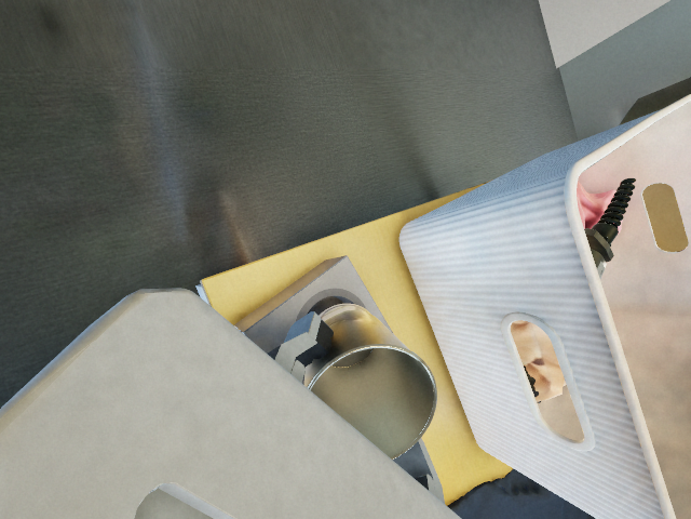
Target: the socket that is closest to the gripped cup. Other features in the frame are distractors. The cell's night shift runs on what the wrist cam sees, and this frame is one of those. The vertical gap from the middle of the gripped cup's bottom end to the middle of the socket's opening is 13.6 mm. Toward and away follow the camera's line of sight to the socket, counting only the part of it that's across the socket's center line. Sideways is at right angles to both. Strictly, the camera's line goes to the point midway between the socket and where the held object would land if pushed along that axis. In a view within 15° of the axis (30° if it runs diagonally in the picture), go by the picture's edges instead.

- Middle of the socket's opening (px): [335, 331]
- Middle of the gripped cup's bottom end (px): [343, 334]
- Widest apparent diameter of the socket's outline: 73 px
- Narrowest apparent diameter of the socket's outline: 62 px
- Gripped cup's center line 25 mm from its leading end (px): [351, 354]
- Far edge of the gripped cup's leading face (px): [372, 345]
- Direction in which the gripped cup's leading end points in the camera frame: [-0.18, -0.21, 0.96]
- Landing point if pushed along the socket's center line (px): [334, 332]

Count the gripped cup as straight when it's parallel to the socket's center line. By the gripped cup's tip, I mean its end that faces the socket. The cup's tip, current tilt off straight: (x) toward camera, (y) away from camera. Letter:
y

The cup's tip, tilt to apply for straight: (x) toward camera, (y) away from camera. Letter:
x
